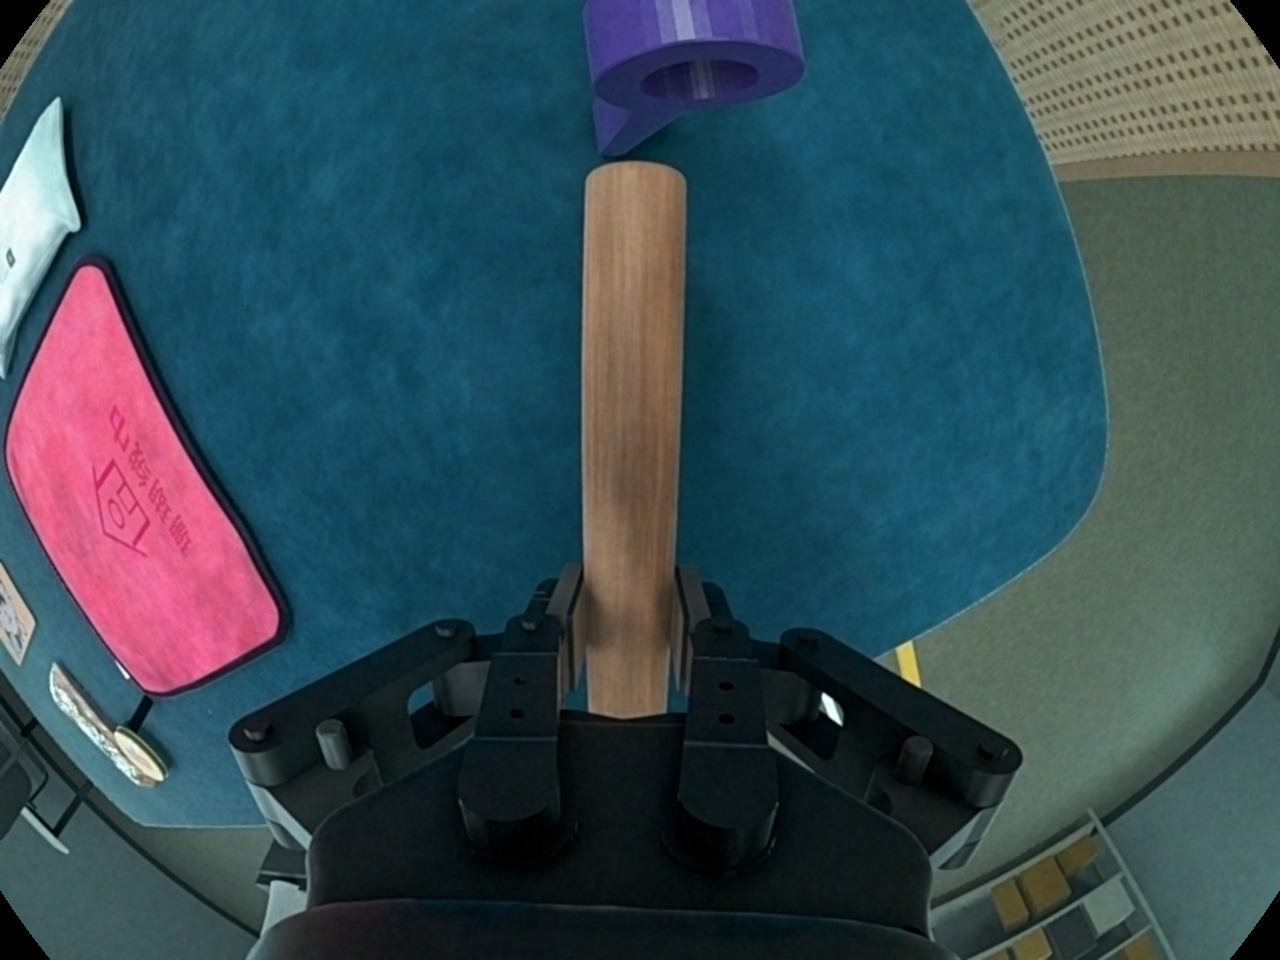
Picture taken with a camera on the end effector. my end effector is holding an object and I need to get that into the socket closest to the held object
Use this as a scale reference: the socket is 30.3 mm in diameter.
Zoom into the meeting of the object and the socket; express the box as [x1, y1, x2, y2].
[390, 10, 920, 540]
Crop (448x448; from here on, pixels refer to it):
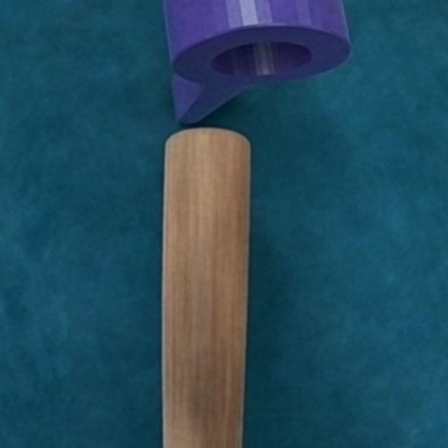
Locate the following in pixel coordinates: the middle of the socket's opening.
(261, 60)
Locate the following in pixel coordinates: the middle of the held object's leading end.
(208, 138)
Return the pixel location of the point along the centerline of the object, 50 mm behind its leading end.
(204, 302)
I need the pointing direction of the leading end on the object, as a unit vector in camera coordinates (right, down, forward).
[0.02, -0.96, -0.27]
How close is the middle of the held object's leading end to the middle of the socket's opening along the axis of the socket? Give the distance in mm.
24 mm
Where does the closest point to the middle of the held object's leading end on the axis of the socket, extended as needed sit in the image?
(272, 131)
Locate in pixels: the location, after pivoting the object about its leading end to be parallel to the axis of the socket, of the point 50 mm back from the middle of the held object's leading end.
(228, 299)
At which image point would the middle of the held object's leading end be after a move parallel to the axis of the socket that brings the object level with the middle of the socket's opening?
(198, 67)
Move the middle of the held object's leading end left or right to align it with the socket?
right
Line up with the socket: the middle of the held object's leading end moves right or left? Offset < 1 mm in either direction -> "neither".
right
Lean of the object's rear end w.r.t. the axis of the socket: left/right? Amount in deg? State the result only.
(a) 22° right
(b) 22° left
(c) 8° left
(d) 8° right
c
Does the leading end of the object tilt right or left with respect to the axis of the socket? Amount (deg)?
right, 8°
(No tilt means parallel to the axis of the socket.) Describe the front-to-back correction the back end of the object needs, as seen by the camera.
Leaning away from the camera
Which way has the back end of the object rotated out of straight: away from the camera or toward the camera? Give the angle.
Toward the camera, 7°
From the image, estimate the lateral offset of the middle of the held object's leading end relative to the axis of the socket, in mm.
19 mm
